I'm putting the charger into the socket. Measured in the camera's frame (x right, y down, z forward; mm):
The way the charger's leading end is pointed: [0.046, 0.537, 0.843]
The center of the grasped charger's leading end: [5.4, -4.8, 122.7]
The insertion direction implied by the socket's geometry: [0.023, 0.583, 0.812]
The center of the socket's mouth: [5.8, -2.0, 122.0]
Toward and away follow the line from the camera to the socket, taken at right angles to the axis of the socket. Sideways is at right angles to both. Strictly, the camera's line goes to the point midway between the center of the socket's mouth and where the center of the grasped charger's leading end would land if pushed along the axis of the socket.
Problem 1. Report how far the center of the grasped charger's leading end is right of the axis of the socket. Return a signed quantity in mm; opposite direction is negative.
-0.4

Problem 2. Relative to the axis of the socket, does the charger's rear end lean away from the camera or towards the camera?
Towards

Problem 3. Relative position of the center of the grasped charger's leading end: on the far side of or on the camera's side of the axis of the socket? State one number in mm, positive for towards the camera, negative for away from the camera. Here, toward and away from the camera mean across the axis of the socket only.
-2.7

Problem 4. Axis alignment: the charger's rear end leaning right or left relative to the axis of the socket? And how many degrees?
1° left
